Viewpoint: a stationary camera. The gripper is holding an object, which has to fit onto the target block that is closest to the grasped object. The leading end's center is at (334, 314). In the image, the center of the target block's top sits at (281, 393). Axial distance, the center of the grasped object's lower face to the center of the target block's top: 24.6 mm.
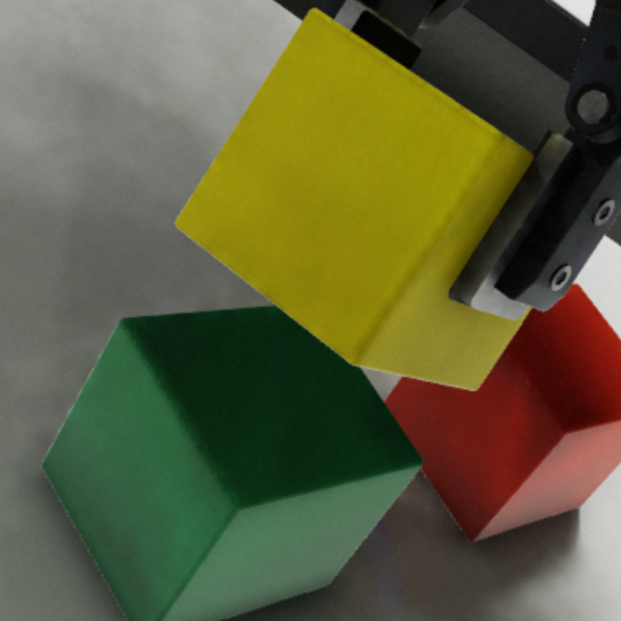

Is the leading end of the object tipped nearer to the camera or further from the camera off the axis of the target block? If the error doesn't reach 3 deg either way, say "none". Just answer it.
nearer

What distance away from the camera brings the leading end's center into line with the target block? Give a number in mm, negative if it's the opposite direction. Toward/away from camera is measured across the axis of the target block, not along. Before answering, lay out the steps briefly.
Leading end at (334, 314), target block at (281, 393)
Gap along the axis ≈ 24.6 mm
Pushed straight on, it lands at (282, 392)
Its miss has a component of 1.1 px further from the camera
Scale that way ≈ 3.15 px/mm
Offset = 1.1 / 3.15 = 0.3 mm
Answer: -0.3

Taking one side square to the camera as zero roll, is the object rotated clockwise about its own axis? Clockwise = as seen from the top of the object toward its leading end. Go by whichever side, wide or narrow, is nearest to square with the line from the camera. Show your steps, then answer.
Across its leading end, its midline runs from (251, 251) to (421, 381)
Square to the camera, that would run from (223, 247) to (439, 378)
So it's rolled about 32° clockwise
Answer: yes

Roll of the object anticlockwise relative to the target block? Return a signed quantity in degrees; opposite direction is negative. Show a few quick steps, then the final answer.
Across its leading end, its midline runs from (251, 251) to (421, 381)
Matched to the target block, that would run from (258, 253) to (415, 380)
So it's rolled about 5° anticlockwise
Answer: +5

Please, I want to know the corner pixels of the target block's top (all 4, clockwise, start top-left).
(117, 315), (317, 299), (428, 462), (236, 509)

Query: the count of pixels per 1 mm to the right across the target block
4.9

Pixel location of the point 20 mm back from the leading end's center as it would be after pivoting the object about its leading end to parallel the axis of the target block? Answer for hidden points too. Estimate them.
(380, 245)
